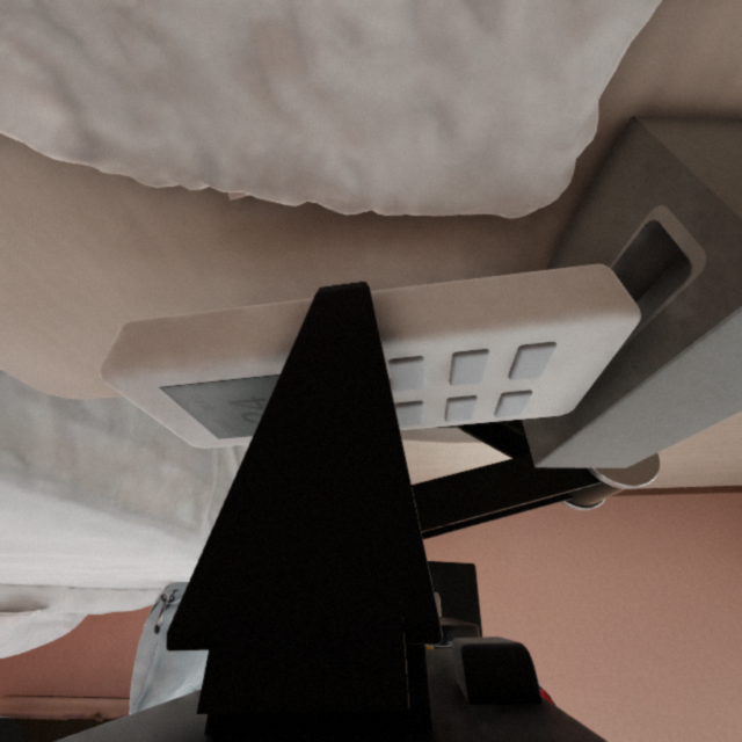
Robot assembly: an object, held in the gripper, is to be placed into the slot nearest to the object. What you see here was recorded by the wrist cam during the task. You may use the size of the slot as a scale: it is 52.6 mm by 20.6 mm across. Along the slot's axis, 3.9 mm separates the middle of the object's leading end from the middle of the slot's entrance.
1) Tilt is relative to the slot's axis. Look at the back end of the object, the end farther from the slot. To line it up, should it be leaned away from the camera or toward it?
Toward it
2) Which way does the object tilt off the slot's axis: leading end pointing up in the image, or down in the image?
up
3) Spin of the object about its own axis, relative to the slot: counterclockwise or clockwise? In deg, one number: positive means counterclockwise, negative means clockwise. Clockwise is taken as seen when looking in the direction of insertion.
1.6
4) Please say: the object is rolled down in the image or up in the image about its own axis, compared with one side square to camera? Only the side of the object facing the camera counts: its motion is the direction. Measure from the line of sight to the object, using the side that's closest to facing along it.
up
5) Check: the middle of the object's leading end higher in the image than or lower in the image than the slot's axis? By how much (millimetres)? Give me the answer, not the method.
lower, 9.2 mm
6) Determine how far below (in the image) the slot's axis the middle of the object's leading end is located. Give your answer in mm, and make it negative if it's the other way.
9.2
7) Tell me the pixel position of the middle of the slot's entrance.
[605, 317]
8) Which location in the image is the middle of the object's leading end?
[592, 348]
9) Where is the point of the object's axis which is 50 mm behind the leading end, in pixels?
[422, 366]
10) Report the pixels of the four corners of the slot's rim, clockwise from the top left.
[652, 214], [697, 269], [571, 392], [553, 345]
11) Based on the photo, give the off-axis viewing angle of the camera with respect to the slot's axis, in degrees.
54.6 degrees
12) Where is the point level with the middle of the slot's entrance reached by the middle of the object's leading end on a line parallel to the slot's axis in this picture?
[604, 349]
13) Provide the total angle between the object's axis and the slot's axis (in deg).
8.5 degrees
